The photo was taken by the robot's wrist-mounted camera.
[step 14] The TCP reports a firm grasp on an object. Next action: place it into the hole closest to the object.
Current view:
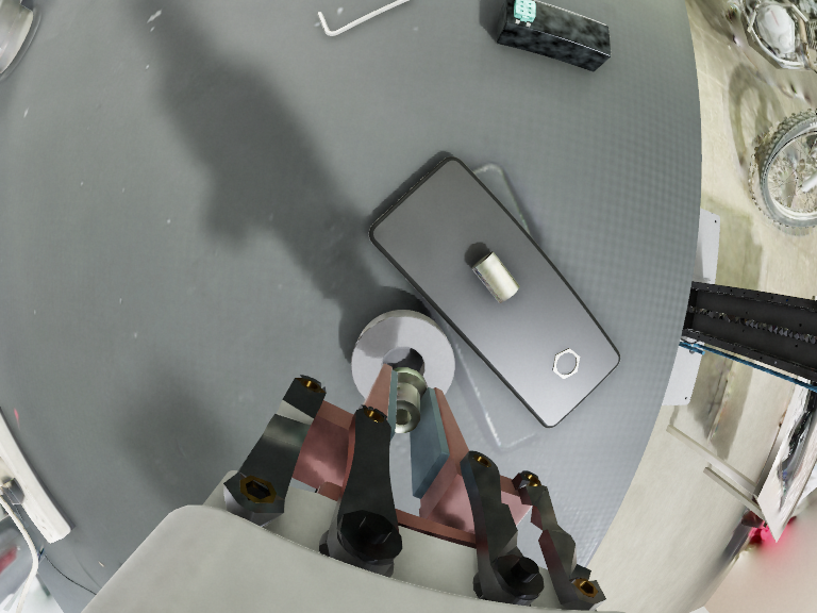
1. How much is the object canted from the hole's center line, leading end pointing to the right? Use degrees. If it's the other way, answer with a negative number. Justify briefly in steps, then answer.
Leading end at [403, 390]
20 mm back along its center line: [401, 409]
If it were straight, that would be at [403, 407]
The difference has a component of 2.4 px to the left
At about 2.33 px/mm, that's 2.4 / 2.33 = 1.0 mm
Its back end leans asin(1.0 / 20) = 3° that way, so its leading end points to the right
So: +3
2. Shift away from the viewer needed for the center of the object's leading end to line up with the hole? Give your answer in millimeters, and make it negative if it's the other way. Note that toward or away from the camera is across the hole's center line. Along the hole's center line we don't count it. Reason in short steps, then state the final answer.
Leading end at [403, 390], hole at [403, 367]
Gap along the axis ≈ 31.2 mm
Pushed straight in, it lands at [402, 370]
Its miss has a component of 2.5 px away from the viewer
Scale that way ≈ 1.68 px/mm
Offset = 2.5 / 1.68 = 1.5 mm
So: -1.5
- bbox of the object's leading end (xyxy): [378, 367, 427, 411]
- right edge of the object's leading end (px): [428, 389]
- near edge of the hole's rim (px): [402, 346]
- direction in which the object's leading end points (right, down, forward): [0.03, -0.19, 0.98]
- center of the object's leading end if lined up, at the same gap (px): [403, 387]
